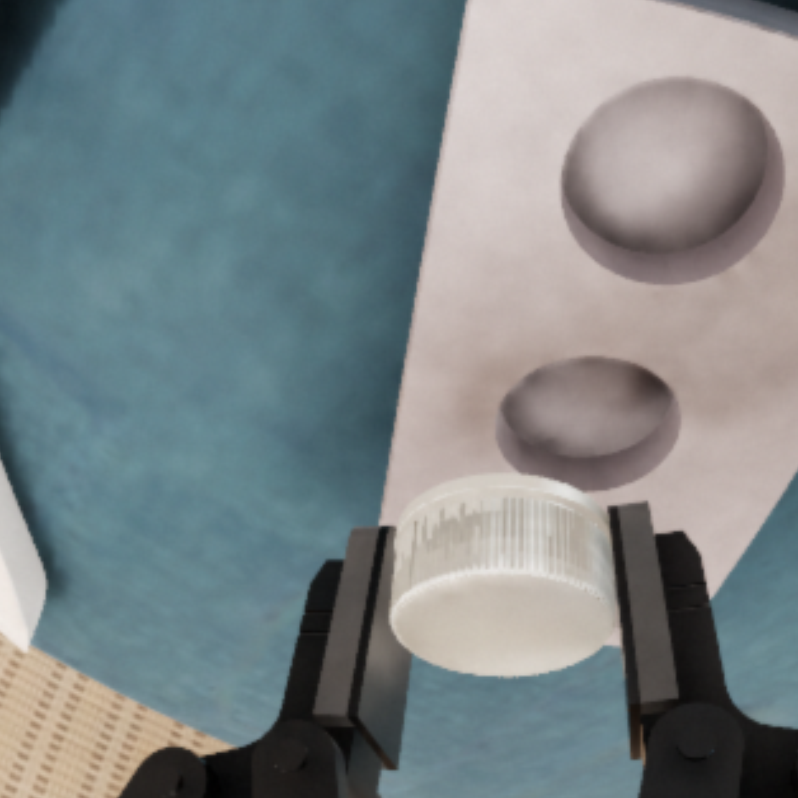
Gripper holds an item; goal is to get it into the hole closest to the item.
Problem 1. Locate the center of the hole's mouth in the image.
(588,429)
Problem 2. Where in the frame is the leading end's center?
(504,541)
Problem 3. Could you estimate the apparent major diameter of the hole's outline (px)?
186
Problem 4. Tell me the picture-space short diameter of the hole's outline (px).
135
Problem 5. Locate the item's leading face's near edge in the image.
(499,471)
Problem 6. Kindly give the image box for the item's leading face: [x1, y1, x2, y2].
[397, 472, 612, 596]
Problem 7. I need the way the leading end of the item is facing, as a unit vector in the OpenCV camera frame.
[0.06, -0.58, 0.81]
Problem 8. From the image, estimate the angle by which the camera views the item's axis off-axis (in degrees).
55
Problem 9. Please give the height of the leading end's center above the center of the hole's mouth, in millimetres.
30
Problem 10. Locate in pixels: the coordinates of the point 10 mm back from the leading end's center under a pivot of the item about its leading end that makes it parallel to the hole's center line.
(501,589)
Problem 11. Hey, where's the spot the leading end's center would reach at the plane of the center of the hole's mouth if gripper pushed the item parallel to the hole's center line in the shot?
(511,420)
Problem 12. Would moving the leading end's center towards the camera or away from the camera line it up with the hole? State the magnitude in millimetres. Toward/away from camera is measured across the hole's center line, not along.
3 mm away
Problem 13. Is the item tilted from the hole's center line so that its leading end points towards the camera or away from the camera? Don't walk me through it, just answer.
Towards
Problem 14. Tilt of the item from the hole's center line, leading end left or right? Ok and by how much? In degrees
2° left
